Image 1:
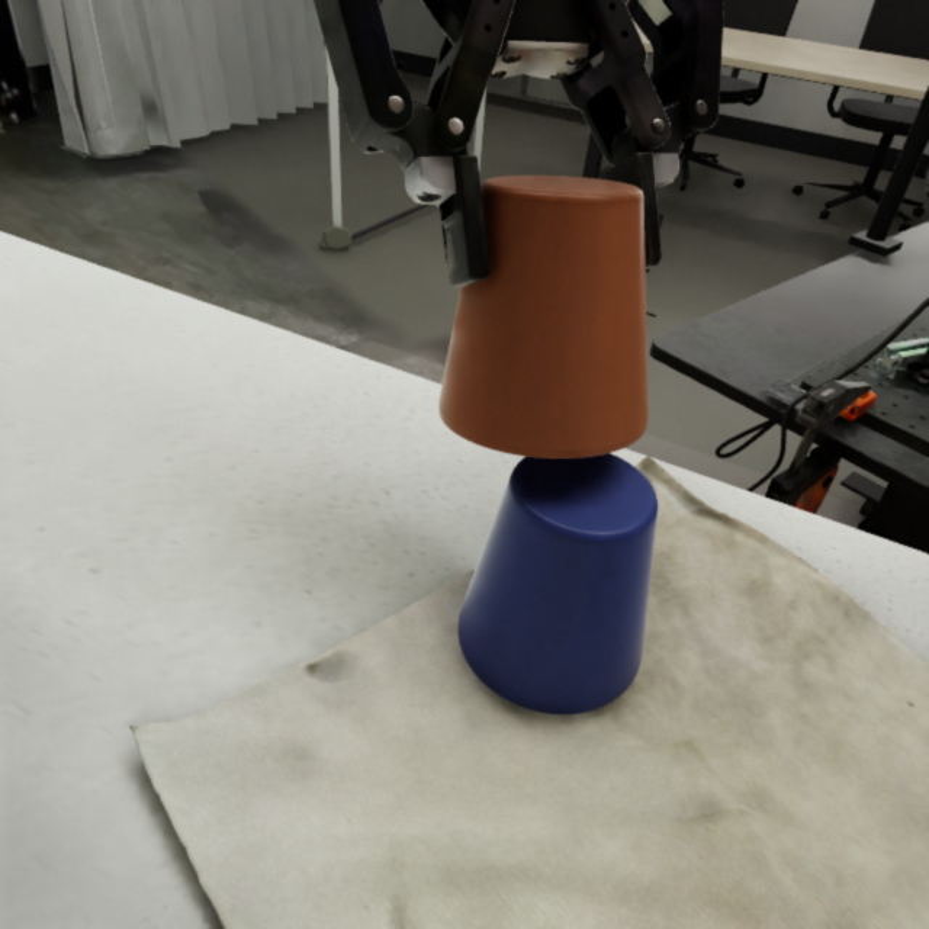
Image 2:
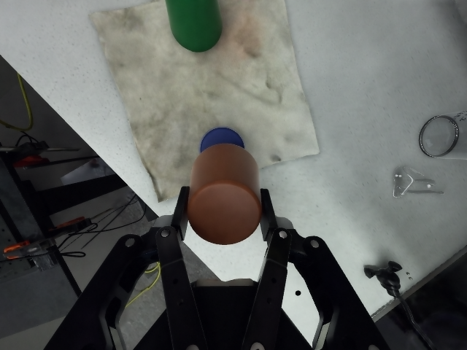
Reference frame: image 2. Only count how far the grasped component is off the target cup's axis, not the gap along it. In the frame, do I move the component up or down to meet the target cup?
up

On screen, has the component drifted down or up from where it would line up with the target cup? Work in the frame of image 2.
Down

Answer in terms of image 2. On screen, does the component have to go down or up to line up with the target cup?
Up

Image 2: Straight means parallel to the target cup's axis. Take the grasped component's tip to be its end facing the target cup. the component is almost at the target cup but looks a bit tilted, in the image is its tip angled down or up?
its tip is angled up.

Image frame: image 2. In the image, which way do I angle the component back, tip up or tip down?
Tip down

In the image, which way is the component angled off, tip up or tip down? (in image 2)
Tip up

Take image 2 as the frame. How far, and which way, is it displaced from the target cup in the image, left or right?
3.2 mm right

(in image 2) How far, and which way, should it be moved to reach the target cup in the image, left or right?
3.2 mm left
